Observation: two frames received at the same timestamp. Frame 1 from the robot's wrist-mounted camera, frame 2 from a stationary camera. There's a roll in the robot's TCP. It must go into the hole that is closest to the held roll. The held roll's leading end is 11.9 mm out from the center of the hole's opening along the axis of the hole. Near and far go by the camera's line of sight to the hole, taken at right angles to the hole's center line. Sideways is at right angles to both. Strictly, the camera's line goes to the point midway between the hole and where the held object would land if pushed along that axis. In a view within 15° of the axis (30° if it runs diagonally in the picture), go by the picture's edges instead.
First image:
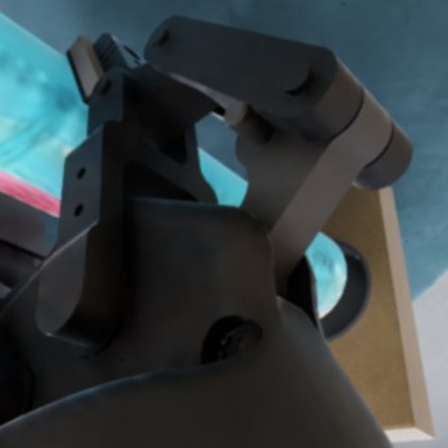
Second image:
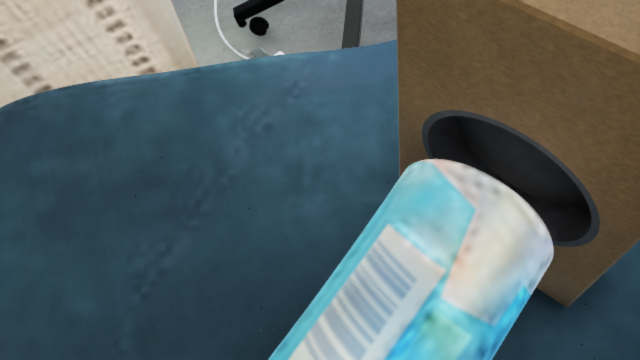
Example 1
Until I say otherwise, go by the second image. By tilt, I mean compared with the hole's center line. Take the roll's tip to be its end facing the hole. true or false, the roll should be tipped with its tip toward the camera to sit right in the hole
true
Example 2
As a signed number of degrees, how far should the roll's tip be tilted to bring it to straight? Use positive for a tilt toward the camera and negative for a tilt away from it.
+3.7°
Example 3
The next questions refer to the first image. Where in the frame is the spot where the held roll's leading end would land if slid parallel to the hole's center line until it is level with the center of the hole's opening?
(317, 289)
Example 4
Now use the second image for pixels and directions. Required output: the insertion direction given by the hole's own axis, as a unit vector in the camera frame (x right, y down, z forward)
[0.64, -0.72, 0.27]
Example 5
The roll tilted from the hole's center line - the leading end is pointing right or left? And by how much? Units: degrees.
3.0° left
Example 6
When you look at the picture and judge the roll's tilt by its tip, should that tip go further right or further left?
The tip should go further right.
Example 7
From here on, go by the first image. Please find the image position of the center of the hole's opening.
(316, 289)
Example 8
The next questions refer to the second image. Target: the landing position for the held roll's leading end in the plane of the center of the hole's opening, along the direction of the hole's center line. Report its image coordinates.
(500, 180)
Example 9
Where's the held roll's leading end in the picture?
(477, 210)
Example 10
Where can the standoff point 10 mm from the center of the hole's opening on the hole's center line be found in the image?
(483, 206)
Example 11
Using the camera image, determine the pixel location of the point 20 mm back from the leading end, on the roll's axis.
(440, 265)
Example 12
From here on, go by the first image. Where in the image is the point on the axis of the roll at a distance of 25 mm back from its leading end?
(274, 262)
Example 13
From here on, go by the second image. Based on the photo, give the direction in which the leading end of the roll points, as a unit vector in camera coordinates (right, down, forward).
[0.60, -0.73, 0.34]
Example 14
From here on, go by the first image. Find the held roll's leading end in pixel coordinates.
(305, 280)
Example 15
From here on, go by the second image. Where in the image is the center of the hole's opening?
(502, 181)
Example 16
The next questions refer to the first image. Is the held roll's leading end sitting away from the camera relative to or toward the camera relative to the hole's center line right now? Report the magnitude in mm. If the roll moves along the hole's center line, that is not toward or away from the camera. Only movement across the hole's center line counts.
0.4 mm toward
